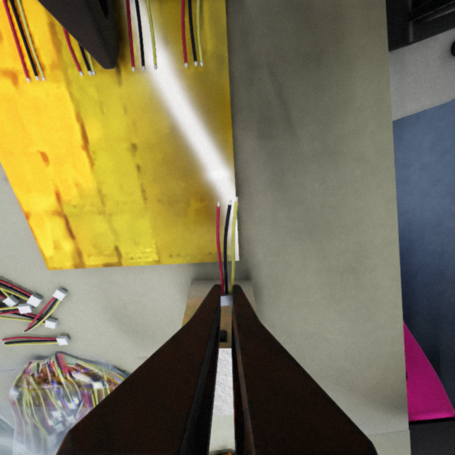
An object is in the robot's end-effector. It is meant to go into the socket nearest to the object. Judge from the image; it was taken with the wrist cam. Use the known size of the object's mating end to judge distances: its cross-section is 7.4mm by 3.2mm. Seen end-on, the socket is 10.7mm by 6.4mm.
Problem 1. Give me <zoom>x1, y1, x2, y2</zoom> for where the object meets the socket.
<zoom>180, 220, 310, 350</zoom>
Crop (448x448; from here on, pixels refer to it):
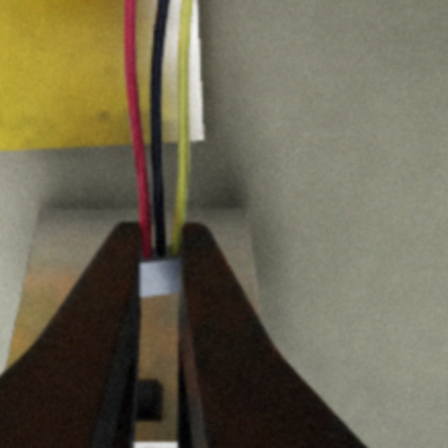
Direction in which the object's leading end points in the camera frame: [-0.01, 0.87, 0.50]
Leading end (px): x=160, y=288
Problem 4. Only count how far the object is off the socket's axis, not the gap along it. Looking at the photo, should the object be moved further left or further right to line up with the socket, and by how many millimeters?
Further left, 6 mm
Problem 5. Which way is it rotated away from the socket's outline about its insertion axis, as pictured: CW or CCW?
CCW
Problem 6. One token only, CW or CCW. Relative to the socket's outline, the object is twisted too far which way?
CCW
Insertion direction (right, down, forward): [0.01, 0.90, 0.43]
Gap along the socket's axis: 2.0 cm
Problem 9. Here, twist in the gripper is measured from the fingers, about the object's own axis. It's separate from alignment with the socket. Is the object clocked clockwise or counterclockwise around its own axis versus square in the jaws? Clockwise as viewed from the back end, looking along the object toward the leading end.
Counterclockwise
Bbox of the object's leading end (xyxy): [135, 278, 185, 299]
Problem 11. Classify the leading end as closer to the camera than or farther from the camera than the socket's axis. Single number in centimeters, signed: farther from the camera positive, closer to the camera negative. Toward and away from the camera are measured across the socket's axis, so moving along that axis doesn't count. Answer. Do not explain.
0.0
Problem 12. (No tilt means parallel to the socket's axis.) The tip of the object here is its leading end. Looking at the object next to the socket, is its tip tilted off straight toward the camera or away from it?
Its tip is tilted off away from the camera.
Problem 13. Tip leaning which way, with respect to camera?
Away from the camera.
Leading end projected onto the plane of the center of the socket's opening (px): x=161, y=397
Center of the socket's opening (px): x=118, y=399
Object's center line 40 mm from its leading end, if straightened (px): x=158, y=12
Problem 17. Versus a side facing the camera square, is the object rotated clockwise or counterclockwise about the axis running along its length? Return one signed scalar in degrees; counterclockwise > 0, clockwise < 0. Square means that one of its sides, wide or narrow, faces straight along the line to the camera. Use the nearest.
+10
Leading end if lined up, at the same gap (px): x=114, y=290
